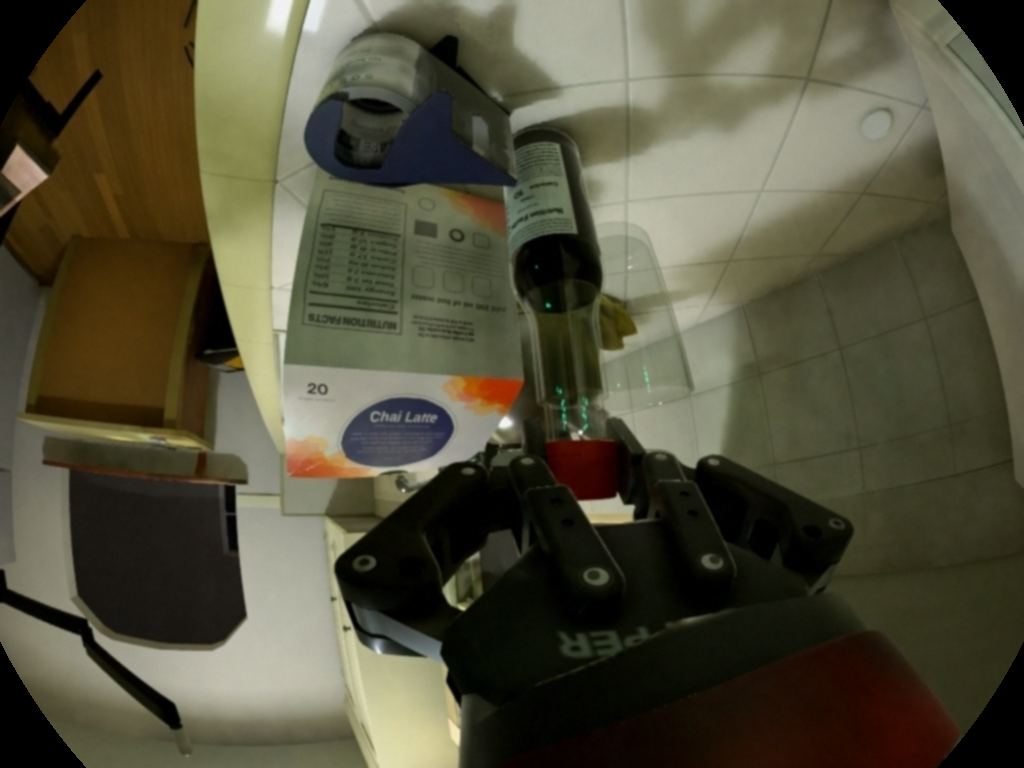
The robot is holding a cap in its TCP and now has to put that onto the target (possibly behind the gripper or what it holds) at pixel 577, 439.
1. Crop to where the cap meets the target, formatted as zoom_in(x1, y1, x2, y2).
zoom_in(510, 410, 620, 520)
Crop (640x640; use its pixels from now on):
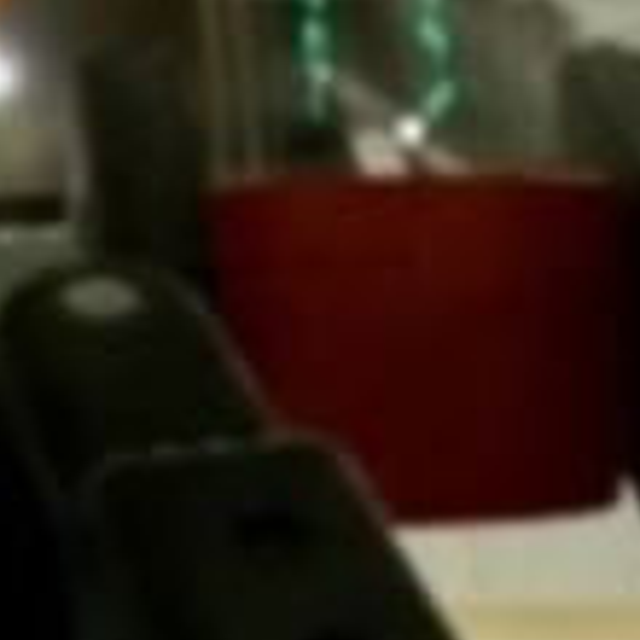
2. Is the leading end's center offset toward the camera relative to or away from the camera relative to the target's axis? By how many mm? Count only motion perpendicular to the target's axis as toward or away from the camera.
Hard to tell from this view: probably between 19 mm toward and 1 mm away. I'd look again from closer, or from another side.
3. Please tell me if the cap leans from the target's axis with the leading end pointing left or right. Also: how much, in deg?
4° right
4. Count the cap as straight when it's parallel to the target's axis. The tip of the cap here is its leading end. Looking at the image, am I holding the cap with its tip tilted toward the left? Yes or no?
No
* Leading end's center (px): (391, 193)
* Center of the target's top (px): (390, 170)
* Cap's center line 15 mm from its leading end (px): (396, 409)
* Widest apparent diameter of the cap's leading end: 452 px
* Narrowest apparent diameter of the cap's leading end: 39 px
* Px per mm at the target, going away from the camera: 1.2
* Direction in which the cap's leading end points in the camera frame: [0.00, -0.97, 0.23]
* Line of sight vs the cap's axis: 85°
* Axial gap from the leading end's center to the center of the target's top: 3 mm
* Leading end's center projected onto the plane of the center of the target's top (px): (388, 157)
